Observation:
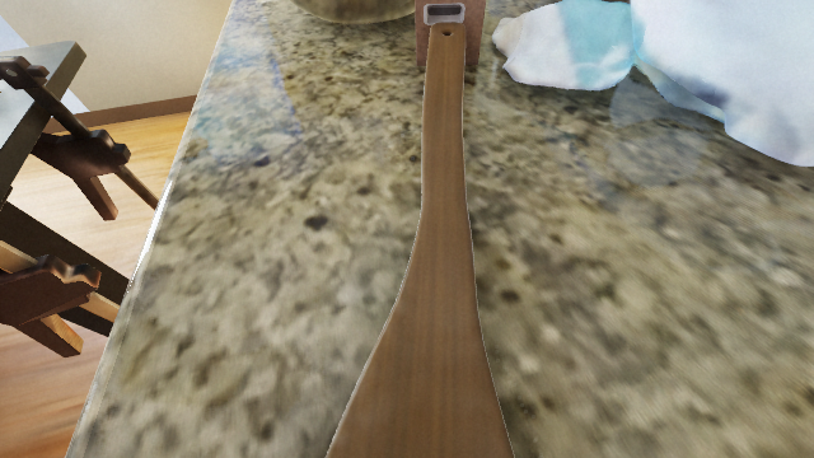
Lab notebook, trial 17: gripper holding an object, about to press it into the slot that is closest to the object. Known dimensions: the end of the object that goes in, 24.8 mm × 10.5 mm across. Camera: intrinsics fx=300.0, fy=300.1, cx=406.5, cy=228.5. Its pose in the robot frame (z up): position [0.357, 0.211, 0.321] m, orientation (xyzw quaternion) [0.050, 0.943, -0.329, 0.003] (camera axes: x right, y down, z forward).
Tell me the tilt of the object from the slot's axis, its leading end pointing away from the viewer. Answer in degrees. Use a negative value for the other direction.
-4

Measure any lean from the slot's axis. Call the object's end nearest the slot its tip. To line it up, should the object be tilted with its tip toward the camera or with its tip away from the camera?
Tilt it 4° with its tip away from the camera.

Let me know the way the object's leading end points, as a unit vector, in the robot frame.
[-0.19, -0.98, 0.08]

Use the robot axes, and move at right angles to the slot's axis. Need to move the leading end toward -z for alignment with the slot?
no

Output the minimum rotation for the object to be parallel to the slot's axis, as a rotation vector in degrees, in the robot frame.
[4, -1, 0]

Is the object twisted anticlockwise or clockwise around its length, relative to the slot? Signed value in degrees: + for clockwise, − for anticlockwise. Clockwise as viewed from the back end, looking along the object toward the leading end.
1

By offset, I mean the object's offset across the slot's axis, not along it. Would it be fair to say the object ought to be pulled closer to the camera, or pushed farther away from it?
pulled

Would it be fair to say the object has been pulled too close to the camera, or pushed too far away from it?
pushed
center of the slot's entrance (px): [443, 14]
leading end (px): [447, 28]
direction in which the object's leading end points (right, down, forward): [0.09, -0.83, 0.55]
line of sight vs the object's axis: 22°

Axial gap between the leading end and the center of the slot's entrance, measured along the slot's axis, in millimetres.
Can't tell exactly from this far: roughly 1 to 28 mm. A closer look would help.
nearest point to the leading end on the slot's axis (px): [443, 17]
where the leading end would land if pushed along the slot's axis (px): [447, 25]
